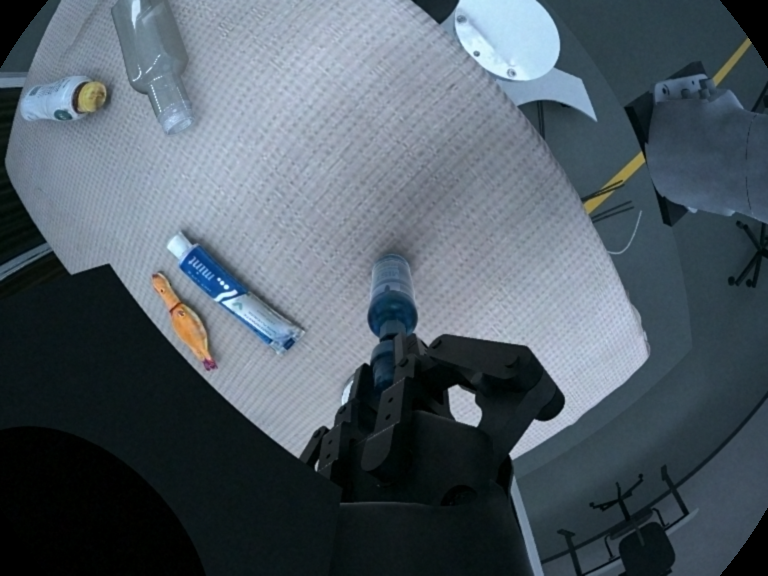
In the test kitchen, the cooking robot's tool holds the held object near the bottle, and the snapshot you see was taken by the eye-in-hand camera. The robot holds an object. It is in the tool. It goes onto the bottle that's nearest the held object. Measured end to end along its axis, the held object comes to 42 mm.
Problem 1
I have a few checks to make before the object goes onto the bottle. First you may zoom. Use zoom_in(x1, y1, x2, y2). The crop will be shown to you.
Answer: zoom_in(360, 290, 470, 400)
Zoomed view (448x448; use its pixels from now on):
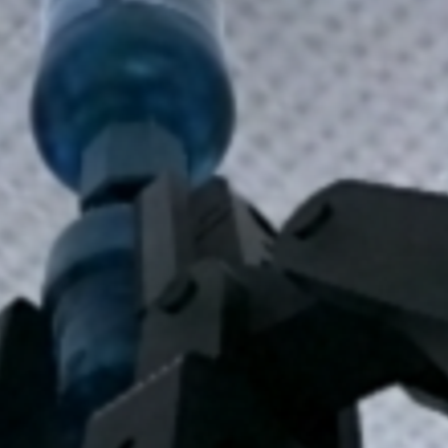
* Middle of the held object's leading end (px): (126, 271)
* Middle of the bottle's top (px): (135, 220)
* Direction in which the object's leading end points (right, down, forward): [0.04, -0.25, 0.97]
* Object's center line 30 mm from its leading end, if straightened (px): (126, 404)
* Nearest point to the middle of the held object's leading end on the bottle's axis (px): (135, 276)
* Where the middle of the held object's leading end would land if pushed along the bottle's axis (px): (126, 215)
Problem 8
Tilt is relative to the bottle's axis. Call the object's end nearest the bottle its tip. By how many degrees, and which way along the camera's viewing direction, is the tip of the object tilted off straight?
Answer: 10° away from the camera
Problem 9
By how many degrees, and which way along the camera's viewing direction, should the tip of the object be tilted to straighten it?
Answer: 10° toward the camera
